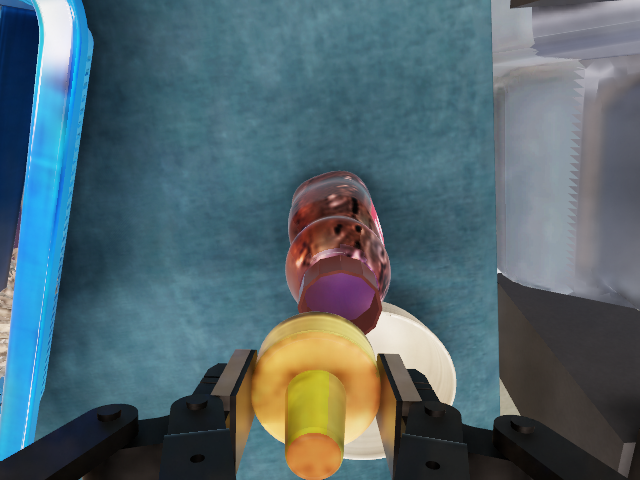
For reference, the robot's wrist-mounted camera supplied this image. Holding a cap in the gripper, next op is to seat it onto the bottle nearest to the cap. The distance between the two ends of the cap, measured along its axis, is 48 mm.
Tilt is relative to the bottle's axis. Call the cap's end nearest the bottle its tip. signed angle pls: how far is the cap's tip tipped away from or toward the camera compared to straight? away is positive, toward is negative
+9.0°

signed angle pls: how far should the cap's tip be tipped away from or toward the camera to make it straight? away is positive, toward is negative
-9.0°

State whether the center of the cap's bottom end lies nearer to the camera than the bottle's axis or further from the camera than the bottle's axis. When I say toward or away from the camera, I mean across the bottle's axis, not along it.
further

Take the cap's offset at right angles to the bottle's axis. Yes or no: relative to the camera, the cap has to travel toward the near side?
Yes
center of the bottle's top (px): (340, 308)
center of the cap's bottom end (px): (316, 365)
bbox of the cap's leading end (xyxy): [258, 310, 375, 417]
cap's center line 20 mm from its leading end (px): (315, 396)
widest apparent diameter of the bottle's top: 84 px
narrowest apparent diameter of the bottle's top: 73 px
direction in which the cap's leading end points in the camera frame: [0.01, -0.21, 0.98]
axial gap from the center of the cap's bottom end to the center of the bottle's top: 35 mm
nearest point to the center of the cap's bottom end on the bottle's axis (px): (343, 358)
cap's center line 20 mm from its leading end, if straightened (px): (315, 405)
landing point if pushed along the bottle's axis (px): (317, 313)
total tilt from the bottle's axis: 9.0°
